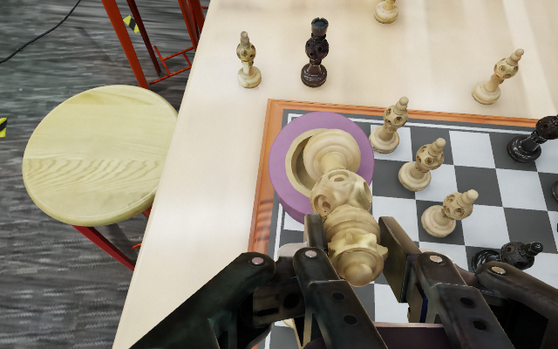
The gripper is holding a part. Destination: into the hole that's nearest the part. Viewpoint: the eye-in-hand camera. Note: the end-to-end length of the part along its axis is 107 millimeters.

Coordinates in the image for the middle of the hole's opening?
(319, 163)

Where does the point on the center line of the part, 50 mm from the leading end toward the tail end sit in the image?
(343, 197)

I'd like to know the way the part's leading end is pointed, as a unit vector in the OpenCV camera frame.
[0.00, -0.49, 0.87]

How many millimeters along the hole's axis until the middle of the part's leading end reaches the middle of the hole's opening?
Can't tell exactly from nearly end-on: about 0 to 24 mm. A look from the side would help.

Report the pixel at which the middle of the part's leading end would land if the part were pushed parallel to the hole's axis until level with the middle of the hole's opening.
(332, 158)

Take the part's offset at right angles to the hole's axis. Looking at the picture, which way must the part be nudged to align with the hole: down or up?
Down

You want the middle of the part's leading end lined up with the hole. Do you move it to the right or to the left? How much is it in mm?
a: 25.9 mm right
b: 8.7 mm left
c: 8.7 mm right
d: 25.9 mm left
b

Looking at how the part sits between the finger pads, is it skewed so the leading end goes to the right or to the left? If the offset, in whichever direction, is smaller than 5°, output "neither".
neither

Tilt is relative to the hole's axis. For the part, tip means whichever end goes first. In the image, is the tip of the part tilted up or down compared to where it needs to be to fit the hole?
up

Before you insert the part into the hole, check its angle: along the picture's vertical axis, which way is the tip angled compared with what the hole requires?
Up
